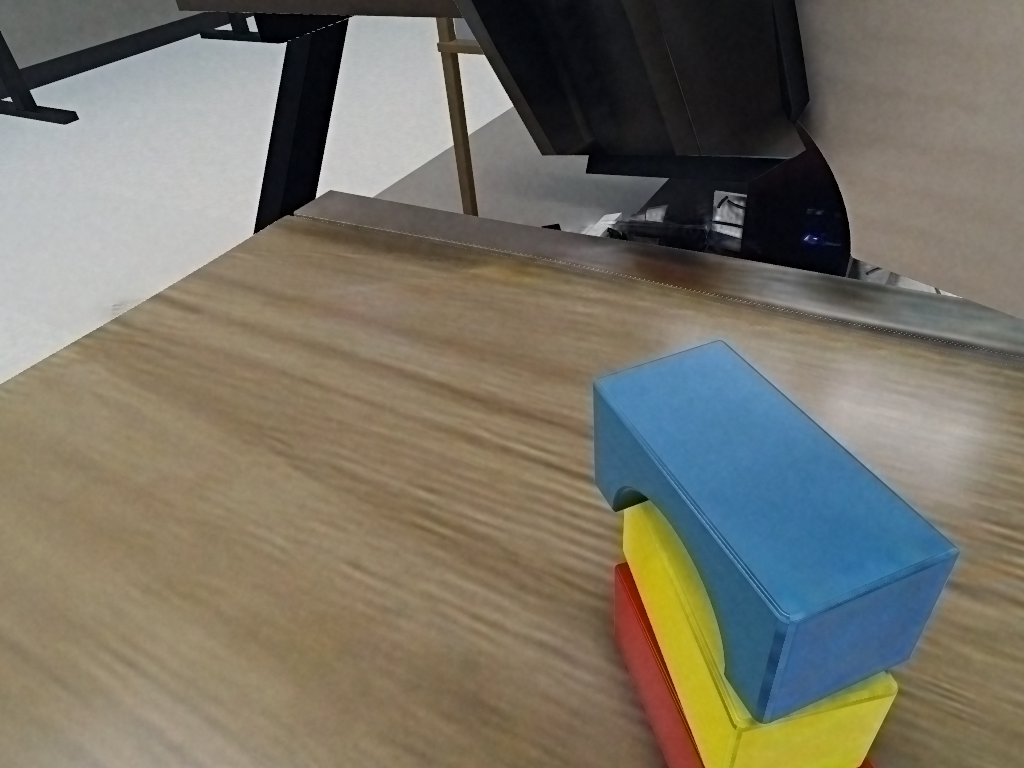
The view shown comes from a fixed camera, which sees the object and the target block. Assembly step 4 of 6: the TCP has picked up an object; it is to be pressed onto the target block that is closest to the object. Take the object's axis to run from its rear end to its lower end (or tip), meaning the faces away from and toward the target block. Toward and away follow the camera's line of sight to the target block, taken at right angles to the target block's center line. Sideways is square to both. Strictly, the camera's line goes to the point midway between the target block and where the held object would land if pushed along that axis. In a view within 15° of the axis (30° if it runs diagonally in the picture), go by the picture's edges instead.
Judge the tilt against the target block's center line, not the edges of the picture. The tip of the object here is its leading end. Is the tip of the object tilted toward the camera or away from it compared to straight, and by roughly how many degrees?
Away from the camera, 5°
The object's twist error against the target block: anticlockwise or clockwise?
The twist error is anticlockwise.
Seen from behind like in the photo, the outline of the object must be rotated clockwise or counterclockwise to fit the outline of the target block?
clockwise
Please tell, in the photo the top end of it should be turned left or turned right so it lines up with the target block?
right
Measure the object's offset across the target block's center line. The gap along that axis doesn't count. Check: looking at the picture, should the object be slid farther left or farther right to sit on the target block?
Farther left
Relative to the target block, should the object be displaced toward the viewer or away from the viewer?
Away from the viewer
